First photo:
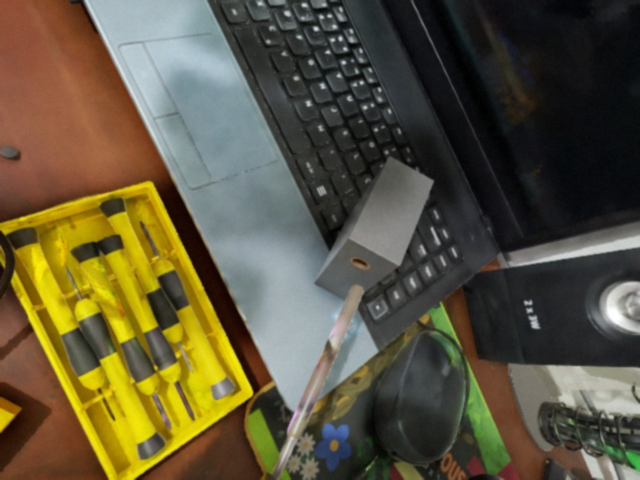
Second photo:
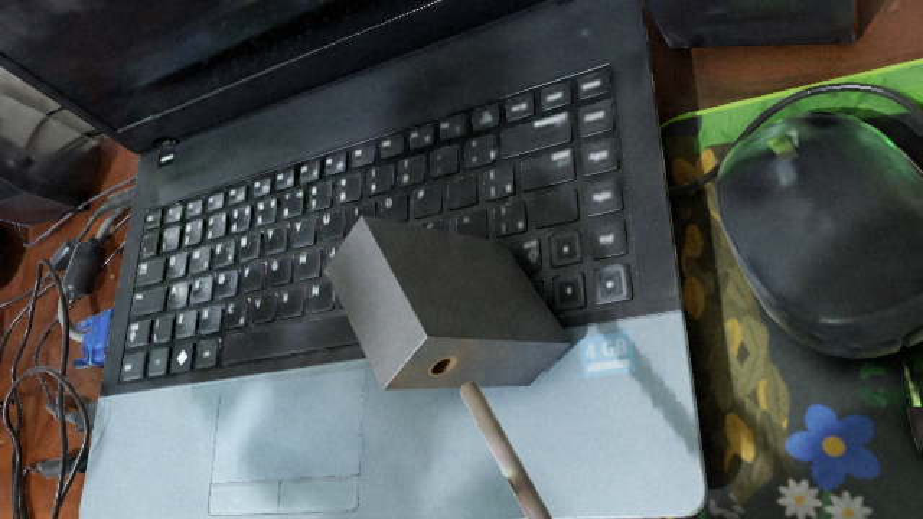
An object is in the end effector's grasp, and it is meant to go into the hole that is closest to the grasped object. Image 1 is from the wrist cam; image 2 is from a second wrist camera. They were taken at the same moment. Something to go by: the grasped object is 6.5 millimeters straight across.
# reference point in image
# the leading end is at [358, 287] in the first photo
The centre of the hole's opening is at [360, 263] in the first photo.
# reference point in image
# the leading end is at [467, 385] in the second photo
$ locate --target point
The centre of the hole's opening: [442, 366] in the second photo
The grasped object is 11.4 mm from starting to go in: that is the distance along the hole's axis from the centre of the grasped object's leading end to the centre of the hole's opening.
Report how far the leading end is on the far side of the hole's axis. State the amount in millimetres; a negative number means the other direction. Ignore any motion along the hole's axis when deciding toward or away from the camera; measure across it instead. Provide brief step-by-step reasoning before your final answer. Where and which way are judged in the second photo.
The second photo: leading end at [467, 385], hole at [442, 366]
The first photo: leading end at [358, 287], hole at [360, 263]
Let g be the gap along the axis, d the offset away from the second photo's camera, and s the offset to the right in the second photo
s ≈ 4.1 mm
In the second photo it looks 9.3 mm out along the axis: 0.89 g + 0.45 d = 9.3
In the first photo it looks 4.3 mm across the axis (right is positive): -0.74 d + 0.68 s = 4.3
Solving: g = 11.5 mm, d = -2.0 mm
Final answer: -2.0
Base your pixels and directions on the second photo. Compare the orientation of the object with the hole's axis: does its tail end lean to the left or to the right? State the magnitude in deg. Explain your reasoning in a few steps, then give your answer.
Leading end at [467, 385]
30 mm back along its center line: [511, 465]
If it were straight, that would be at [512, 465]
The difference has a component of 0.9 px to the left
At about 3.33 px/mm, that's 0.9 / 3.33 = 0.3 mm
Its tail end leans asin(0.3 / 30) = 1° that way, so its leading end points to the right
Final answer: 1 degree left
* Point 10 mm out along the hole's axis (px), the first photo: [352, 279]
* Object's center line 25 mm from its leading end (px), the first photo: [338, 332]
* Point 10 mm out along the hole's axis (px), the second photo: [455, 390]
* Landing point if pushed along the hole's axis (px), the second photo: [452, 358]
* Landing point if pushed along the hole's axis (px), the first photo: [367, 268]
